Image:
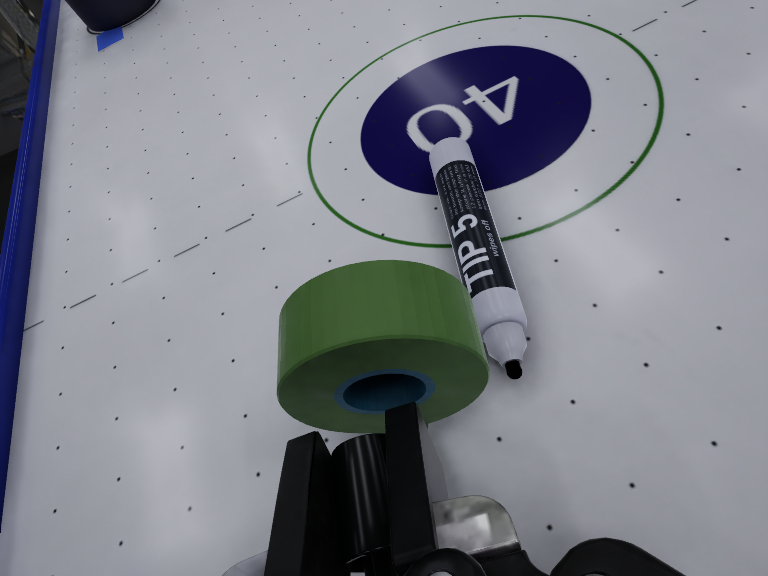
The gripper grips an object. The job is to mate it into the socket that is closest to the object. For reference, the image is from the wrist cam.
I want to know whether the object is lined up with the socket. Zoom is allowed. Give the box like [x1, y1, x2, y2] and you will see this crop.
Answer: [200, 306, 470, 576]
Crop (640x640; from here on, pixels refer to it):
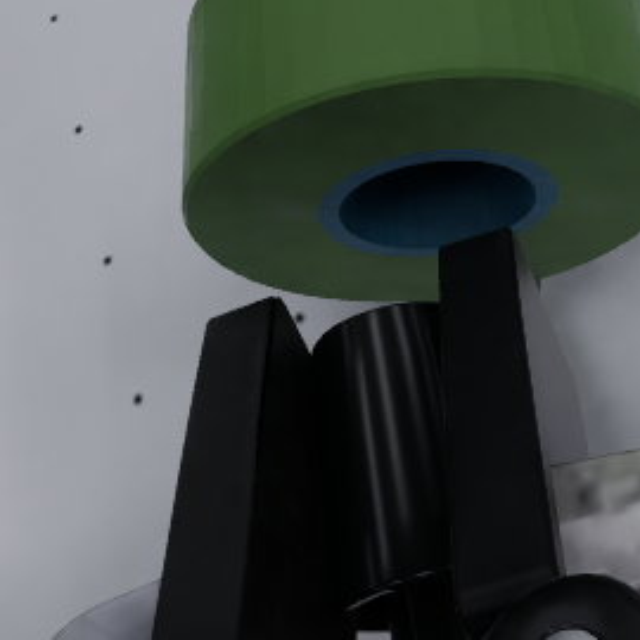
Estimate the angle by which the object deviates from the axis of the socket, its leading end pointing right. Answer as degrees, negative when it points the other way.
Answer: -5
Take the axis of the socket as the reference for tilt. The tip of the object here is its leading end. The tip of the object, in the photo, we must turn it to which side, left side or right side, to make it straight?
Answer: right
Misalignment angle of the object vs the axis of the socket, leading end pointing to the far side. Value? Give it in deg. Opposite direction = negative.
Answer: 3
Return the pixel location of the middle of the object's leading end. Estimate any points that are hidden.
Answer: [394, 337]
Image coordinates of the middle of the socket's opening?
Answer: [438, 207]
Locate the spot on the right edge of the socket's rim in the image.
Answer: [536, 197]
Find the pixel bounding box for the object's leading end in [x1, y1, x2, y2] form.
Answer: [310, 299, 476, 373]
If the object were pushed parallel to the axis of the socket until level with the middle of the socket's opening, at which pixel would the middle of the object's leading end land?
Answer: [384, 212]
